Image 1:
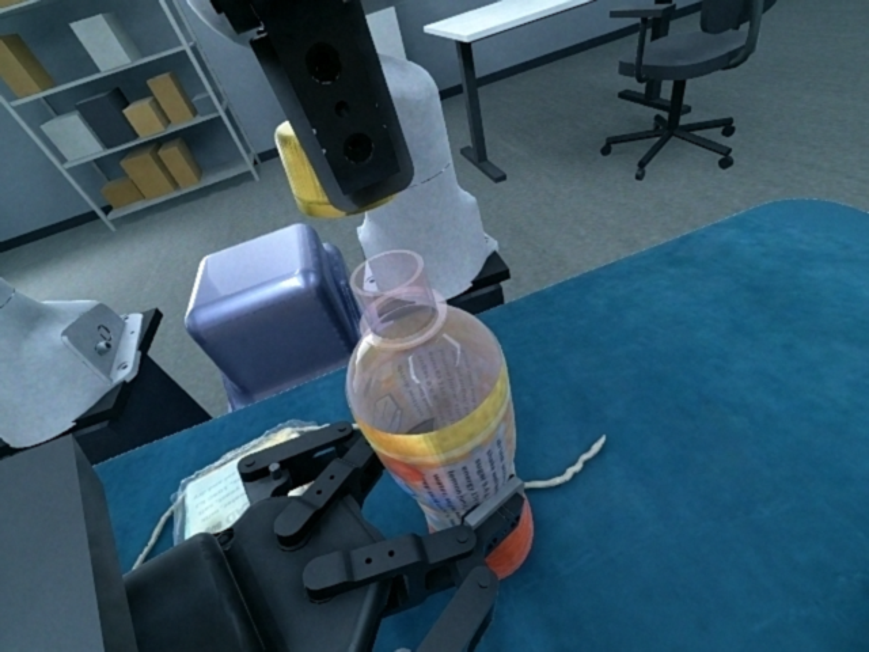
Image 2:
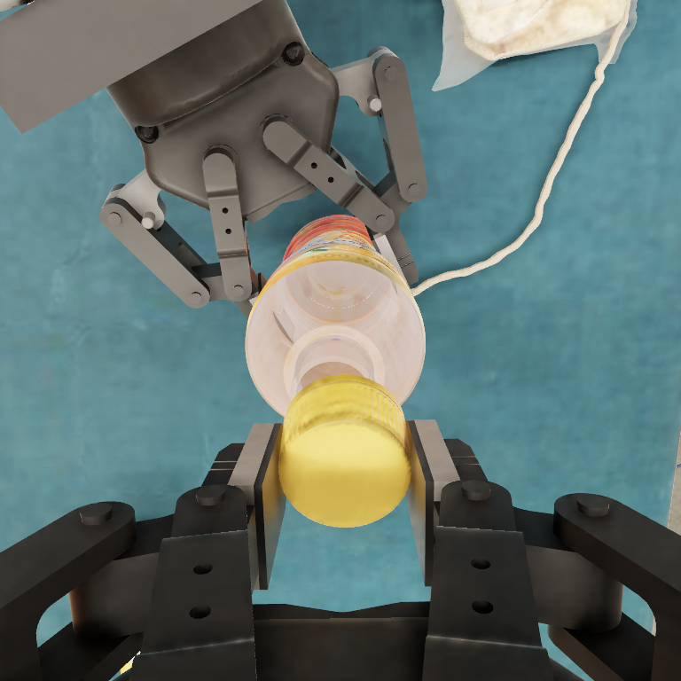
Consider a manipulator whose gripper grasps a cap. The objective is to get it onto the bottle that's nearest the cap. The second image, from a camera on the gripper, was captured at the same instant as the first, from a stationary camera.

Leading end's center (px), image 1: (350, 193)
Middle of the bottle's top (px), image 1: (386, 271)
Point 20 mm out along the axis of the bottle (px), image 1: (365, 217)
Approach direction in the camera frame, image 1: [0.22, 0.71, 0.66]
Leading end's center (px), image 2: (344, 429)
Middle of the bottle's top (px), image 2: (333, 397)
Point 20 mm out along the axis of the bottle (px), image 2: (331, 425)
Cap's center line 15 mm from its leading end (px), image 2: (345, 463)
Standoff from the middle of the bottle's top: 26.7 mm
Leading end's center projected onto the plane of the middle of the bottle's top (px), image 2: (345, 391)
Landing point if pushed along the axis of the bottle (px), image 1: (379, 267)
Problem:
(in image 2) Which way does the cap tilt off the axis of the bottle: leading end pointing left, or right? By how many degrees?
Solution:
1° left
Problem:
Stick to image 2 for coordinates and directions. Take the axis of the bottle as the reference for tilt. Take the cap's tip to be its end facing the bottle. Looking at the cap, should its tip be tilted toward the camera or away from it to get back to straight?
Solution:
away
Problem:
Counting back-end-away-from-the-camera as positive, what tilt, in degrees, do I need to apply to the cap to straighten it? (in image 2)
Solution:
-6 degrees
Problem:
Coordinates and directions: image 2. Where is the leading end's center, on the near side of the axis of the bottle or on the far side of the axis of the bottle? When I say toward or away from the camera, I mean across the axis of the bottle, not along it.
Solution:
Near side
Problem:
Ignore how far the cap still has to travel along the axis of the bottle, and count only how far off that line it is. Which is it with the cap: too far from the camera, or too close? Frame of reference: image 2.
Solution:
Too close to the camera, 1.9 mm.
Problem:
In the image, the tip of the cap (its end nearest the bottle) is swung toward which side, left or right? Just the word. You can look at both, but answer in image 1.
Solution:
left
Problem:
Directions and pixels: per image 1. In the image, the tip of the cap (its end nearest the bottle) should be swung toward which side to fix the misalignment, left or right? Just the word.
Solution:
right
